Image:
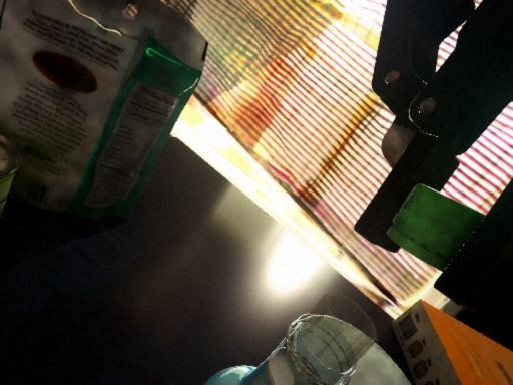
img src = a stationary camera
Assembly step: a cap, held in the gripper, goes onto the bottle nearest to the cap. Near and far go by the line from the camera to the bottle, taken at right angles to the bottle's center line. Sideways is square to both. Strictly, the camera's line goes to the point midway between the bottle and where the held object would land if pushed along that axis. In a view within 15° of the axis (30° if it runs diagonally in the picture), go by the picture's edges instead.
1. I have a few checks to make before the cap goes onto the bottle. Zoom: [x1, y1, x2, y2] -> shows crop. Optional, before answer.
[250, 125, 510, 385]
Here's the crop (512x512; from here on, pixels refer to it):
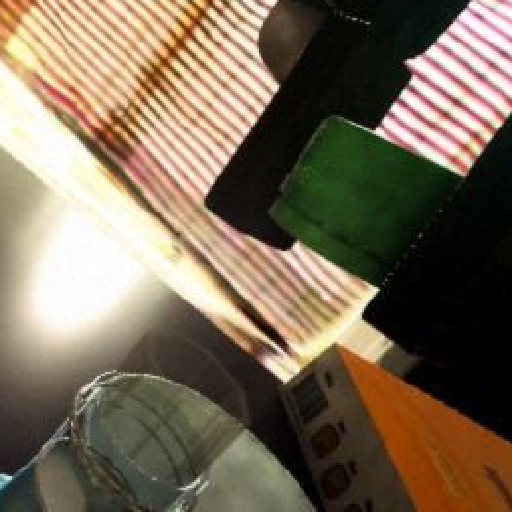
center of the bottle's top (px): [197, 375]
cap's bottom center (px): [342, 254]
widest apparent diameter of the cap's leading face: 181 px
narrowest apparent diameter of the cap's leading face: 24 px
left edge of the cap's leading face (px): [268, 211]
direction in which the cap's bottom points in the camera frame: [-0.43, 0.87, 0.22]
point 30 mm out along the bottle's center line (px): [318, 241]
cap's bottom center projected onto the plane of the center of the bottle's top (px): [229, 377]
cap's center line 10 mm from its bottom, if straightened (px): [387, 206]
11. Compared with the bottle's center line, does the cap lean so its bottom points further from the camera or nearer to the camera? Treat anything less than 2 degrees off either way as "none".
nearer
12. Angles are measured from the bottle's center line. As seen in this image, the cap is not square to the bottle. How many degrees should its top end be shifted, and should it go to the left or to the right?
8 degrees, to the right
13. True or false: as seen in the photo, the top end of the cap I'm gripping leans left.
True
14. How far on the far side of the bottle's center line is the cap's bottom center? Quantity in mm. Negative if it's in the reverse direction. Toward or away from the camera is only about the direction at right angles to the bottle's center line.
7.6
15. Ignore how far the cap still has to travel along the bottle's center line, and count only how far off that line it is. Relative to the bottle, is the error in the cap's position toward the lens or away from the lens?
Away from the lens
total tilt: 9 degrees
